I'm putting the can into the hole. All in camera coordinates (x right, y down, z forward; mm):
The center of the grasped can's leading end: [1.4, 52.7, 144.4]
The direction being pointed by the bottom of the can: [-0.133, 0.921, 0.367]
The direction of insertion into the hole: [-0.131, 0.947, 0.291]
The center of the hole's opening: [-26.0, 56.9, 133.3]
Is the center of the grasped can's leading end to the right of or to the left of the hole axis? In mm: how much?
right, 27 mm
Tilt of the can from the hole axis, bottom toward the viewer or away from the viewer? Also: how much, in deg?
away, 5°
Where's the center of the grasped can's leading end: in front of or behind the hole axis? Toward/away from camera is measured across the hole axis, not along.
behind
